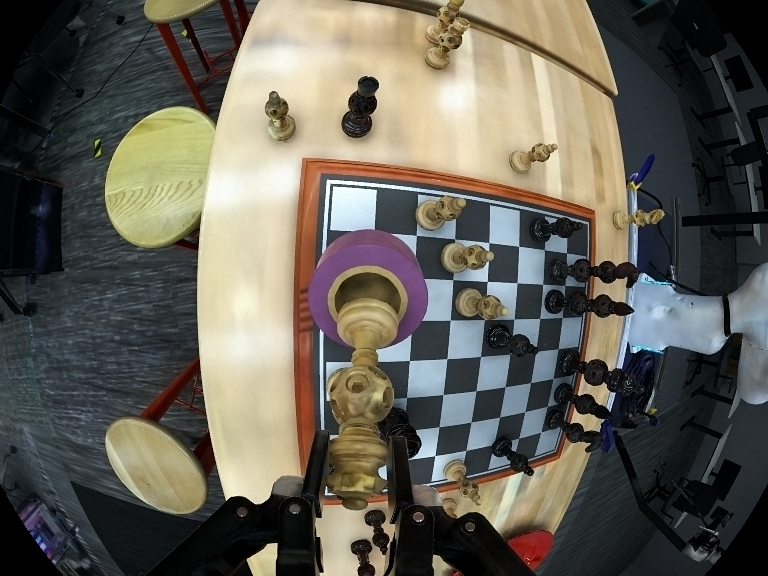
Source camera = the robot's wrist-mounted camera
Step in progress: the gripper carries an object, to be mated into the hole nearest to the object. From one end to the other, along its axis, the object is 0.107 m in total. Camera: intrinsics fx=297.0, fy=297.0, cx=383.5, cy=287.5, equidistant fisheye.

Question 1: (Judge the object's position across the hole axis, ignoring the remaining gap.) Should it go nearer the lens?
Yes
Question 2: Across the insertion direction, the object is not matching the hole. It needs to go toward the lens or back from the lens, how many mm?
Toward the lens, 5.5 mm.
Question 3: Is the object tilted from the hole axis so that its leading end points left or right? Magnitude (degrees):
Right, 1.1°
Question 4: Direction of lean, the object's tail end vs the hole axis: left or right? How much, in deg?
Left, 1.1°
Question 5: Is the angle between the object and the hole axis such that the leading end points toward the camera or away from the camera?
Toward
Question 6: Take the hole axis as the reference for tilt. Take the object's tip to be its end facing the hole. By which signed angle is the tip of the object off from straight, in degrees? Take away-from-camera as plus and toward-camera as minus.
-14.9°
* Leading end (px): (368, 319)
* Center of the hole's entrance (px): (367, 303)
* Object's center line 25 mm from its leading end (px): (366, 354)
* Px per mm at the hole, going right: 1.6
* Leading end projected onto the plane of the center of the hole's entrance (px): (368, 310)
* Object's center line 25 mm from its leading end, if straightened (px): (367, 345)
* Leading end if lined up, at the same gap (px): (367, 311)
